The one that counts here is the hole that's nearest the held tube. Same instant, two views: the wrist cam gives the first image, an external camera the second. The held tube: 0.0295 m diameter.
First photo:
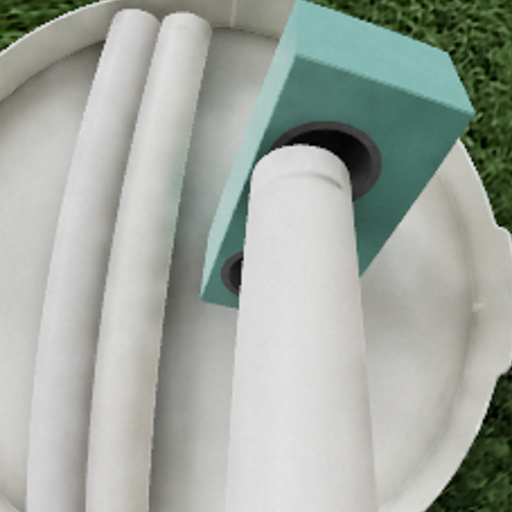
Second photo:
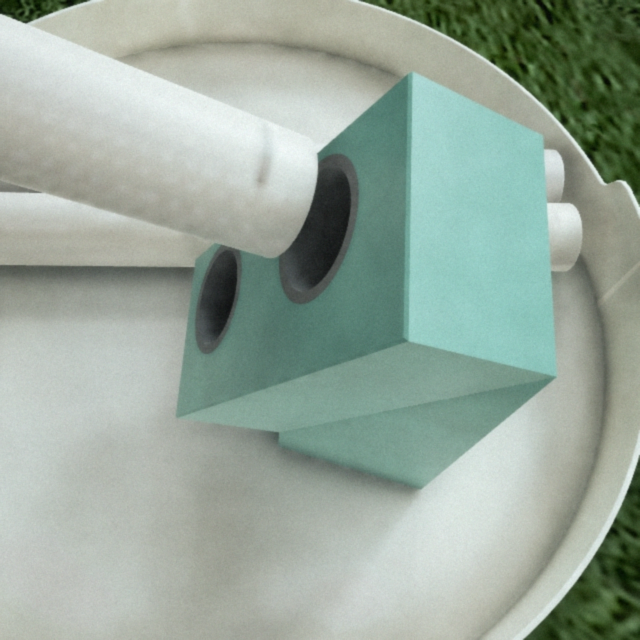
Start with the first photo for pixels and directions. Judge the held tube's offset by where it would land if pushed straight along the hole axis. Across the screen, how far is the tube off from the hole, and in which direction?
7.1 mm to the left
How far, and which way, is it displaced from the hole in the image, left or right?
7.1 mm left
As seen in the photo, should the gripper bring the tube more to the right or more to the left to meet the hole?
It should bring it more to the right.
